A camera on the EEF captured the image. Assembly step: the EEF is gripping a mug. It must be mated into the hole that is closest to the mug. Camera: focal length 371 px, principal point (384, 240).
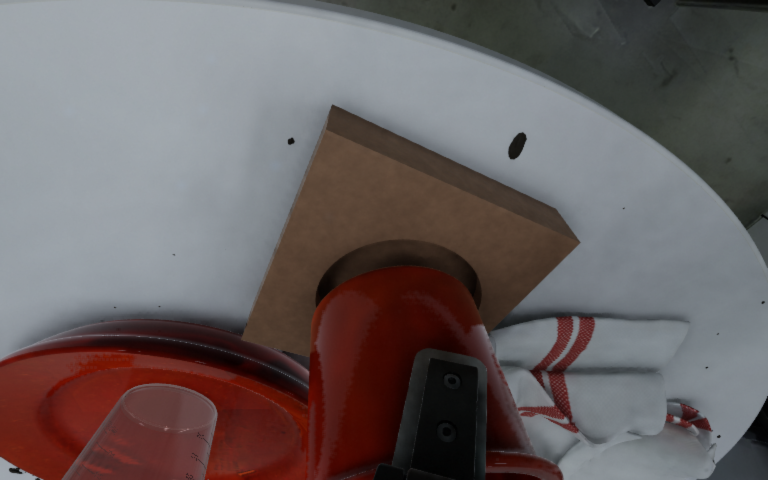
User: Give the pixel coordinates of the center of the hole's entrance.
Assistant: (398, 304)

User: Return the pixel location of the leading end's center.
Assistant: (393, 318)

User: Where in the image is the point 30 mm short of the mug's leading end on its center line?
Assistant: (403, 374)

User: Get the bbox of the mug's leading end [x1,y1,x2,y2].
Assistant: [314, 263, 468, 360]

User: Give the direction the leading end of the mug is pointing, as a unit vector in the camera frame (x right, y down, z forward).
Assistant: [-0.13, -0.66, 0.74]

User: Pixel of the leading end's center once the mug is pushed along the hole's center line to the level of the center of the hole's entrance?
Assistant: (392, 307)

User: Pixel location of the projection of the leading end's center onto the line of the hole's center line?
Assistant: (399, 315)

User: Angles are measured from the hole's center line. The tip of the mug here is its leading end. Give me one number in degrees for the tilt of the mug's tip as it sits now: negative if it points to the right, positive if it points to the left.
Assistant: +5°

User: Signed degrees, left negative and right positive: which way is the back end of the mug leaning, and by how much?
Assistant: +5°

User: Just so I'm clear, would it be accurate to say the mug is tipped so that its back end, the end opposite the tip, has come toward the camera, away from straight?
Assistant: No

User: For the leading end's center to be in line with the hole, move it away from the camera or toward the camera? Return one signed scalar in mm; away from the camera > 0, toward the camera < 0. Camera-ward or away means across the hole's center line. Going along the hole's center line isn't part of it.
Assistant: -1.5
